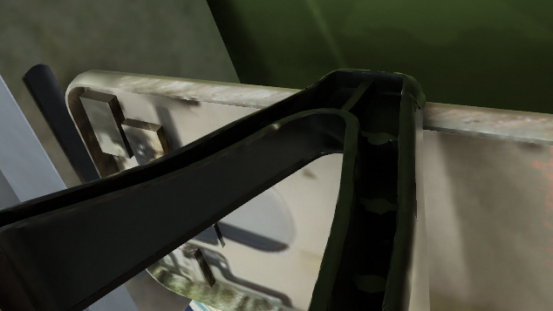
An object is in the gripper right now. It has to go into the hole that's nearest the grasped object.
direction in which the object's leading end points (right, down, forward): [-0.71, -0.07, 0.70]
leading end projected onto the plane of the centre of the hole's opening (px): (101, 179)
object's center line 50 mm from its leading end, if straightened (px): (283, 226)
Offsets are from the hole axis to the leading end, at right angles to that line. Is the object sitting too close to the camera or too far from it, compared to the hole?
Too far
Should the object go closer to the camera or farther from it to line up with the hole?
Closer
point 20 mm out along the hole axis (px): (150, 192)
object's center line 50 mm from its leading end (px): (293, 228)
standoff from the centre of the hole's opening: 3.9 mm
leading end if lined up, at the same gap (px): (104, 180)
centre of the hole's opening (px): (94, 177)
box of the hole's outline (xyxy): [20, 57, 156, 282]
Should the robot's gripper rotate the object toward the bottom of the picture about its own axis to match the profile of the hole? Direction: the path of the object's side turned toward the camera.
yes
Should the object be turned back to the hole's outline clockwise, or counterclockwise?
counterclockwise
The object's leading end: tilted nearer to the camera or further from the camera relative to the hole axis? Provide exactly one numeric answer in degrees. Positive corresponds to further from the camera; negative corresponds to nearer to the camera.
-4
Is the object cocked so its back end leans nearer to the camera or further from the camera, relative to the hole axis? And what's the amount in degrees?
further, 4 deg
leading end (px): (111, 181)
